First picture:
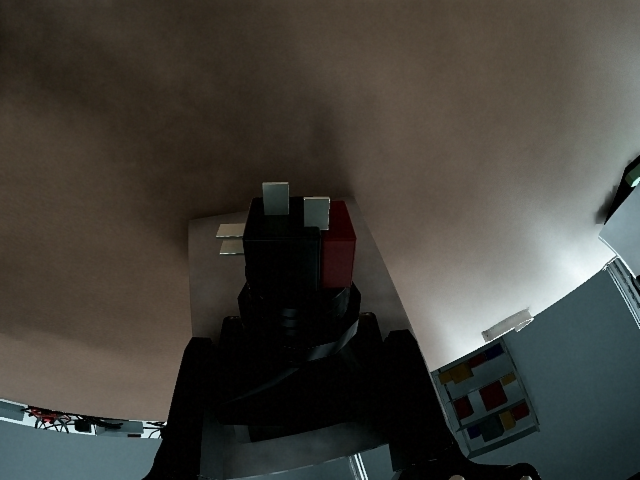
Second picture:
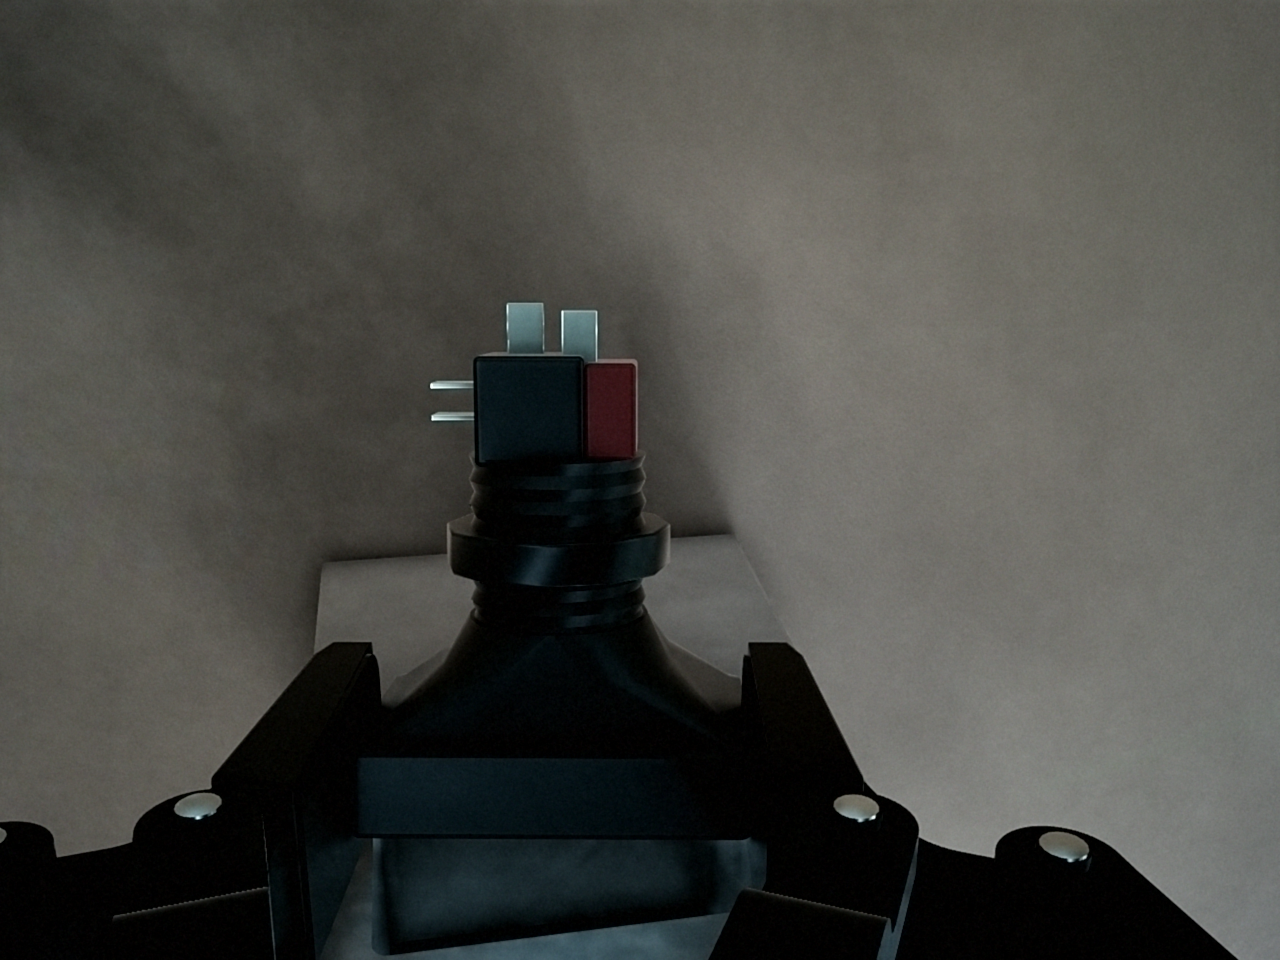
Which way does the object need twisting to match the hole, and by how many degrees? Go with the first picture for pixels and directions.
Counterclockwise, 11°

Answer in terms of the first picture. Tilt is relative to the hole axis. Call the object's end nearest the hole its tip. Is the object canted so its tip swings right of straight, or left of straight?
Right

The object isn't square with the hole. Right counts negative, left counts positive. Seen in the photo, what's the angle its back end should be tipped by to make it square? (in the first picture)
-3°

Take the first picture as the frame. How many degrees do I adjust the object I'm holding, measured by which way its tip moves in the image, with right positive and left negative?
-3°

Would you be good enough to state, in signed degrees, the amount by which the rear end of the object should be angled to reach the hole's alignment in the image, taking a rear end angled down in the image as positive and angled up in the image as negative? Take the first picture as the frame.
+18°

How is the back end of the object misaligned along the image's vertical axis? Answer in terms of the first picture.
Tilted up
